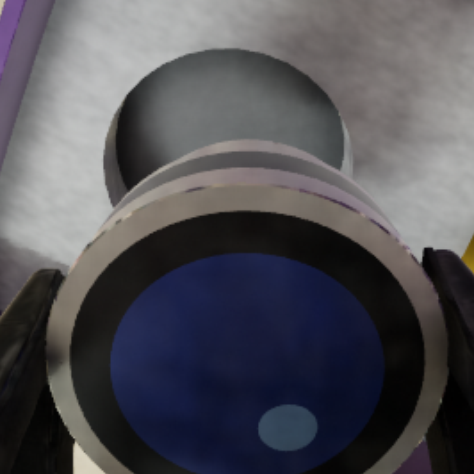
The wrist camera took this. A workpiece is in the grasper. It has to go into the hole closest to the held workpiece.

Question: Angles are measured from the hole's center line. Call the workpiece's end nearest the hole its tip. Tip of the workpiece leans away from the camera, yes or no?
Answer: Yes
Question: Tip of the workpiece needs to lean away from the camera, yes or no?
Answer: No
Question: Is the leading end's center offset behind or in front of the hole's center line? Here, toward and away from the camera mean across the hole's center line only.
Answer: behind
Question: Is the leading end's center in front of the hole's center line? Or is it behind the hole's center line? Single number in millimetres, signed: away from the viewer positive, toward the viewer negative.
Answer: 7.8
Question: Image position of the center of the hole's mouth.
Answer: (227, 172)
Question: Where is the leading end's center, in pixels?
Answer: (249, 261)
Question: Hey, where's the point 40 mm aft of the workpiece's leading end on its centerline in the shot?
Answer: (247, 356)
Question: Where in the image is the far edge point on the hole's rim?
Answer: (224, 281)
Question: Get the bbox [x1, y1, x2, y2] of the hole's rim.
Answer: [103, 49, 352, 279]
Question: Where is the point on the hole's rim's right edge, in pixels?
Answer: (353, 175)
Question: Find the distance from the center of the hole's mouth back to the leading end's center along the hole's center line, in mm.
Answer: 28.2 mm
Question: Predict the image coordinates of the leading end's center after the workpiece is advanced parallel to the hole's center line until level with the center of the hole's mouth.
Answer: (248, 203)
